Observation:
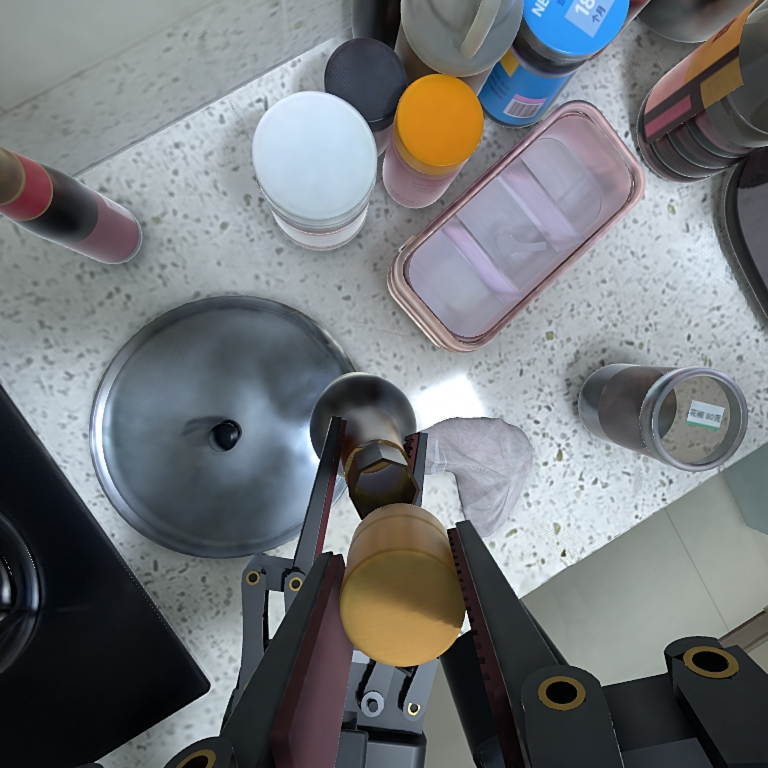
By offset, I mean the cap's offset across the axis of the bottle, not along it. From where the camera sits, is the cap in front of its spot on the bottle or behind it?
behind
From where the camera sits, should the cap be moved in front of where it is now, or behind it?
in front
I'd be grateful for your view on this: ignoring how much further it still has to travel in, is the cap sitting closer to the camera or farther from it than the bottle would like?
farther
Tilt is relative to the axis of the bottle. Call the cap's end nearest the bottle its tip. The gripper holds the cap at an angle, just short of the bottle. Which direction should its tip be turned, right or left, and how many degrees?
Left, 8 degrees
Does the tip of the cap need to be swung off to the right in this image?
No.
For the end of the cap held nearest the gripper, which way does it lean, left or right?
left
